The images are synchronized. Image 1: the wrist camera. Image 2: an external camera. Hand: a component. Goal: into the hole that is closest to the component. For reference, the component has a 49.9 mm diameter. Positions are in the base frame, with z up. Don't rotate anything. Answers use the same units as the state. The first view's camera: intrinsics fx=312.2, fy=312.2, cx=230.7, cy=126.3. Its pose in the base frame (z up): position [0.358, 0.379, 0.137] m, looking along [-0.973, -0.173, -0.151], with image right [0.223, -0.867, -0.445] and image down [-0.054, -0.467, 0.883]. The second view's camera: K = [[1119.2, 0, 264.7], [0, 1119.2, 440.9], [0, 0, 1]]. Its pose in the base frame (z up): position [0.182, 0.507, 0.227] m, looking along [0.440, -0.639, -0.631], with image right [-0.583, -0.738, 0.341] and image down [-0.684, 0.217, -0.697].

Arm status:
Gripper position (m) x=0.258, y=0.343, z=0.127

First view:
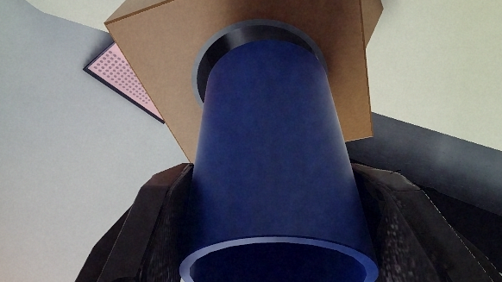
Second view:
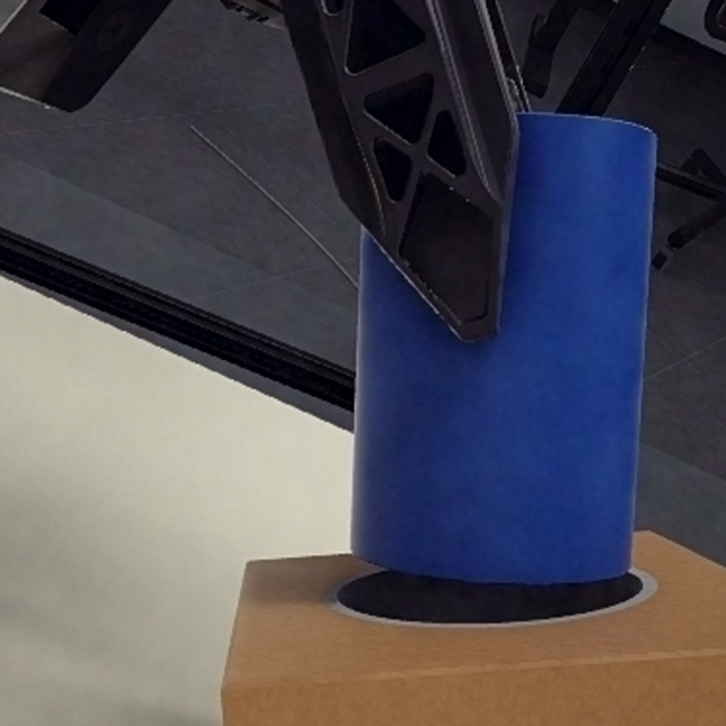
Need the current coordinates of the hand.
x=0.258, y=0.343, z=0.127

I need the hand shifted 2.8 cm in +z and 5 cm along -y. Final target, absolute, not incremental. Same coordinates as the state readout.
x=0.258, y=0.293, z=0.155
